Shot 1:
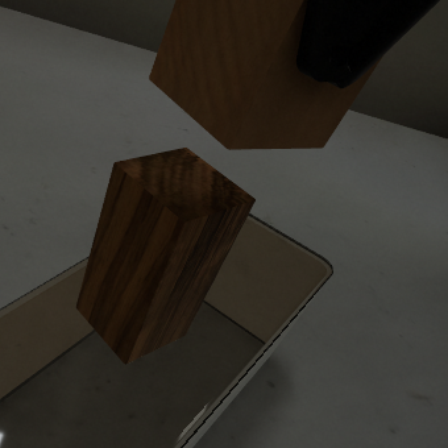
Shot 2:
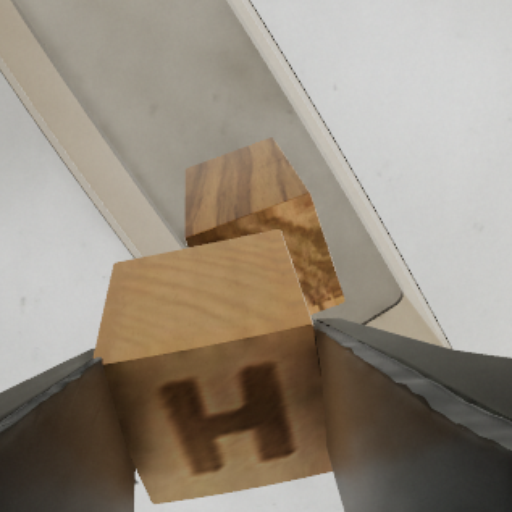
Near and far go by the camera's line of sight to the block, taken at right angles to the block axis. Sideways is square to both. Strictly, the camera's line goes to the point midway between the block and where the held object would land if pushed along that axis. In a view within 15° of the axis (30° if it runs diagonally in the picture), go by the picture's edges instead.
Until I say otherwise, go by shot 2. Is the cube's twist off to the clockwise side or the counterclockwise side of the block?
clockwise
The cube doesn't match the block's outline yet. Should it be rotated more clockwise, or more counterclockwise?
It should be rotated more counterclockwise.
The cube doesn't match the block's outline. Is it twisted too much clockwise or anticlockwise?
clockwise
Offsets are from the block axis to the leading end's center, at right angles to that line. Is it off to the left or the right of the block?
left
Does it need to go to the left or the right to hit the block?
right
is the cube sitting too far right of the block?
no
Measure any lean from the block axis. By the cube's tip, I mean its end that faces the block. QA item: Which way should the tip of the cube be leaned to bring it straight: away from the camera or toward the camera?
The tip should be leaned 4° away from the camera.
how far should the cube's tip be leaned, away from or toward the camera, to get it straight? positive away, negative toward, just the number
+4°
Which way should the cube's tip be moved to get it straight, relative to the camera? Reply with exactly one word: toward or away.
away
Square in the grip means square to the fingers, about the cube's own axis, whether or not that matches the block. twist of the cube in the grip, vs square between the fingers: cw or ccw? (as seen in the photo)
ccw
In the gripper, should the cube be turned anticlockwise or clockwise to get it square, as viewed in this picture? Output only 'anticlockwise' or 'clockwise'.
clockwise
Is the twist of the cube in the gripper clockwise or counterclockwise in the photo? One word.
counterclockwise
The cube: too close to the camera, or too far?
Too close
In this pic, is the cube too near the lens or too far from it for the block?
Too near
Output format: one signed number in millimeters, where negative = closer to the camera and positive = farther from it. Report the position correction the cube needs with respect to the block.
6.0
